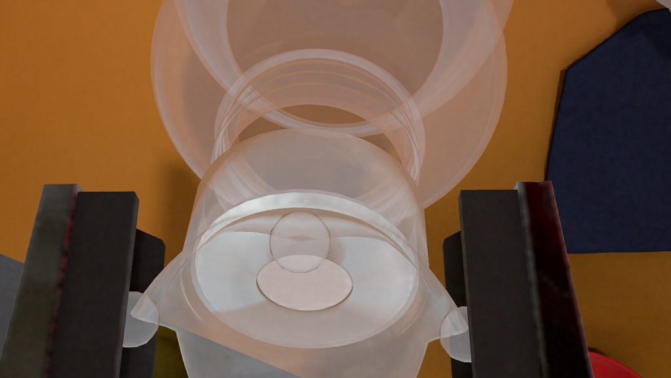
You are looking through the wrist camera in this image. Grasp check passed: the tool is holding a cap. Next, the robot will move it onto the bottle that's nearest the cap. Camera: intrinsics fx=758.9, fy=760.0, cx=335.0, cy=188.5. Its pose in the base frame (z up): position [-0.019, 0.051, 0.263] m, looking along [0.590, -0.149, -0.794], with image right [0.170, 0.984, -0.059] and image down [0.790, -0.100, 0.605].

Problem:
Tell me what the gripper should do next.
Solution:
Swing the cap's tail end 2° left and 5° closer to the camera, pivoting on its leading end. Then push it straight on.
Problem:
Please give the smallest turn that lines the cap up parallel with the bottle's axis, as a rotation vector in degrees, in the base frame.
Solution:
[1, -5, 0]
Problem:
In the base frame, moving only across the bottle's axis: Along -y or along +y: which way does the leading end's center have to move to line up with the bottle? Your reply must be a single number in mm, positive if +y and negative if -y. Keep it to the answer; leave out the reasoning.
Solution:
-0.3
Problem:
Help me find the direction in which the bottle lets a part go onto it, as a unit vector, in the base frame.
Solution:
[0.00, 0.00, -1.00]
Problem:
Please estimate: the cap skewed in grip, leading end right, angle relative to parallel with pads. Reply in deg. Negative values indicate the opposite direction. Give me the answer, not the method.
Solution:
2
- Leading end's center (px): (309, 217)
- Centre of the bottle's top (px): (312, 184)
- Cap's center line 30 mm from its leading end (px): (298, 368)
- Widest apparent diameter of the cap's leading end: 229 px
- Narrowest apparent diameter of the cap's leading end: 164 px
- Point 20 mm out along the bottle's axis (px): (301, 261)
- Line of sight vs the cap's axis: 45°
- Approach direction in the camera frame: [0.06, -0.61, 0.79]
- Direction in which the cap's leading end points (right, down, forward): [0.03, -0.67, 0.74]
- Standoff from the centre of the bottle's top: 9.1 mm
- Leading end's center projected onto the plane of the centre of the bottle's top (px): (313, 185)
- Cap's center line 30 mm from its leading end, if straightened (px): (290, 356)
